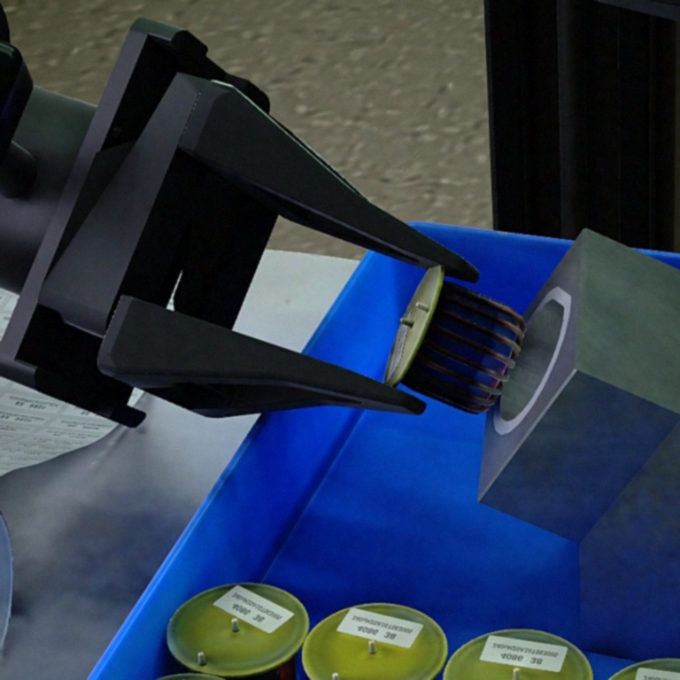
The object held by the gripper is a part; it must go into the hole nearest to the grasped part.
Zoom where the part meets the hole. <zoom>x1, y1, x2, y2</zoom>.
<zoom>340, 230, 620, 510</zoom>
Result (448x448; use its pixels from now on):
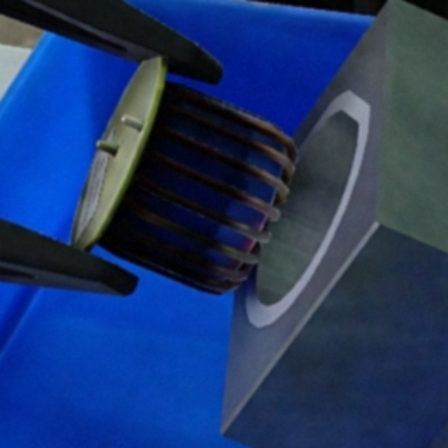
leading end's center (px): (264, 214)
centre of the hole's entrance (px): (306, 204)
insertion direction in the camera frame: [0.90, 0.38, 0.19]
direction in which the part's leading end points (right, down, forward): [0.92, 0.38, 0.14]
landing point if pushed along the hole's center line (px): (276, 219)
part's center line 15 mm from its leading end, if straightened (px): (181, 178)

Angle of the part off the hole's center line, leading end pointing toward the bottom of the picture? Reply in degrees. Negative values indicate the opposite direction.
-1

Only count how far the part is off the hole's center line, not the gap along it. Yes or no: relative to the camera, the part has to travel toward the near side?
Yes

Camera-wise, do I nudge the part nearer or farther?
nearer

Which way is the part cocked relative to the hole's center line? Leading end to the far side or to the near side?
near side

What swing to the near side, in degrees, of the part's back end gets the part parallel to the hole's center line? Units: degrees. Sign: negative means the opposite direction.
3
